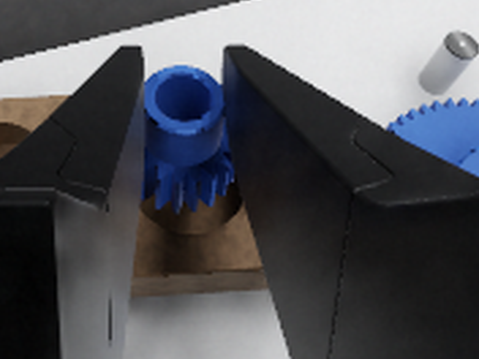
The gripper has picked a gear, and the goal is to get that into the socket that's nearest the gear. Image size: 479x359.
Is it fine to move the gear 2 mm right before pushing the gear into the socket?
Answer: Not yet. Tilt the gear's back end 12° closer to the camera, pivoting on its lower end. Then make that move, and push it straight in.
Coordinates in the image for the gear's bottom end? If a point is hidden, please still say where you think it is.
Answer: (178, 160)
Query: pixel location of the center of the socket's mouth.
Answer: (187, 168)
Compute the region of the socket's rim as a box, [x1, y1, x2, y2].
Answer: [125, 111, 250, 234]
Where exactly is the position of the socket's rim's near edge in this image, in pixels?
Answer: (180, 233)
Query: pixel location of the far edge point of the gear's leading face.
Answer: (184, 115)
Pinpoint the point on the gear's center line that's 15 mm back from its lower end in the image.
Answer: (182, 115)
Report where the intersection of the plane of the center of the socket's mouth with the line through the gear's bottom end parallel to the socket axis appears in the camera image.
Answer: (178, 166)
